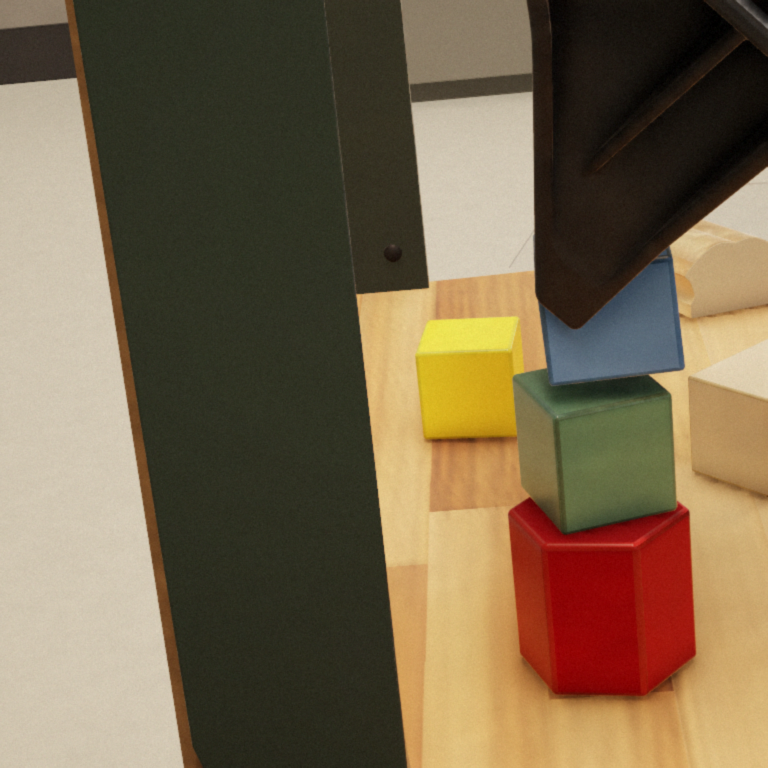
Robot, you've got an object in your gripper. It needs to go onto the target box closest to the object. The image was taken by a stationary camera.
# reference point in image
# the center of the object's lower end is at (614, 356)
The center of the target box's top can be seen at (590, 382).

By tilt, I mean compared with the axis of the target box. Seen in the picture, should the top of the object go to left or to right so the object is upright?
right

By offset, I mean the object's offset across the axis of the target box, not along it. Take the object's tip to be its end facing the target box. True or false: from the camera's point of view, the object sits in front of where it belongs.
False

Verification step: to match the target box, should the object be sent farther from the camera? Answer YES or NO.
NO

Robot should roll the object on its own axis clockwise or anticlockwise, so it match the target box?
anticlockwise

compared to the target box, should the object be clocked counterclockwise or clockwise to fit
counterclockwise

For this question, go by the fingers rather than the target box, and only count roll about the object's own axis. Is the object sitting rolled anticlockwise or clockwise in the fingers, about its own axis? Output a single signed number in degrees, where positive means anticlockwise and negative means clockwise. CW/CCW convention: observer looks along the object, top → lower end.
1

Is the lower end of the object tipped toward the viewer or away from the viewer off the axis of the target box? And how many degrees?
0°
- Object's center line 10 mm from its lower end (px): (609, 315)
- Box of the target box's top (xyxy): [509, 350, 673, 417]
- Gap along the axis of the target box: 5.4 mm
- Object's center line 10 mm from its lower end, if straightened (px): (611, 315)
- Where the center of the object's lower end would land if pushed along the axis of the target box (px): (615, 377)
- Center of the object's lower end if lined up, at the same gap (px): (588, 361)
